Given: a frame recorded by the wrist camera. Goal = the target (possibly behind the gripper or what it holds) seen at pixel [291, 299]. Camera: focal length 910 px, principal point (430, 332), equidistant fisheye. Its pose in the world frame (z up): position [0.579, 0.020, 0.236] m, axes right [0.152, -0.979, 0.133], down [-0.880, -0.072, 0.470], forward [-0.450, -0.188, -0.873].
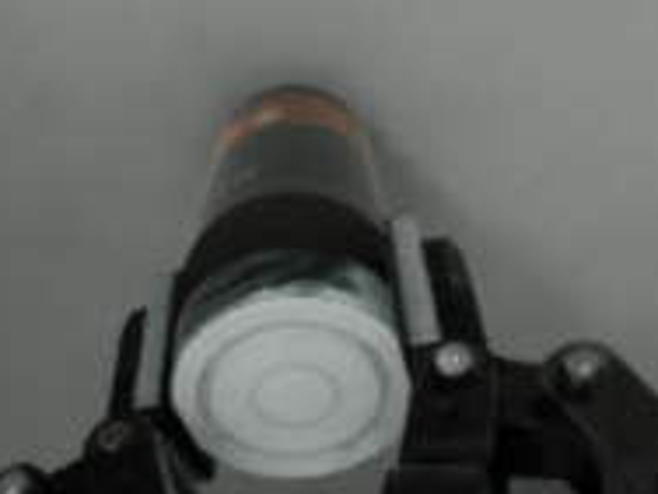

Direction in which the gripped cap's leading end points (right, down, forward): [-0.15, -0.66, 0.74]
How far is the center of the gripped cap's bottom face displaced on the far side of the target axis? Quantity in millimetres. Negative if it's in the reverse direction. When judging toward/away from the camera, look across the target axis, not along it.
5
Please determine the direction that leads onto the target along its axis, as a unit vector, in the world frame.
[0.00, 0.00, -1.00]
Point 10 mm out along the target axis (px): (291, 325)
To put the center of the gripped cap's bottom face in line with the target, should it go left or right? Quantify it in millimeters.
0 mm
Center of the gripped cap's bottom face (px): (292, 344)
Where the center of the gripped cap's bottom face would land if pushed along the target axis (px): (292, 323)
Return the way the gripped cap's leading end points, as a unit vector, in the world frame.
[0.22, 0.05, -0.97]
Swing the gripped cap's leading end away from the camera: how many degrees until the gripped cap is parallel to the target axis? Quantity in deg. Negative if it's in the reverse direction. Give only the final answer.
13
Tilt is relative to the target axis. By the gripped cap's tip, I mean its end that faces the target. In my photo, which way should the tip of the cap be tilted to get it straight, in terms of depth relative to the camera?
Away from the camera
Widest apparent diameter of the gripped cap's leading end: 233 px
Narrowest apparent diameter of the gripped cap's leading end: 174 px
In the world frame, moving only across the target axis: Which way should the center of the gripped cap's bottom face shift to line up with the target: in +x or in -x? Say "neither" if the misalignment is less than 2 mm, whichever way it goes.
+x
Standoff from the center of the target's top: 8 mm
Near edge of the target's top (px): (293, 191)
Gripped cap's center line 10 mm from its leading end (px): (294, 385)
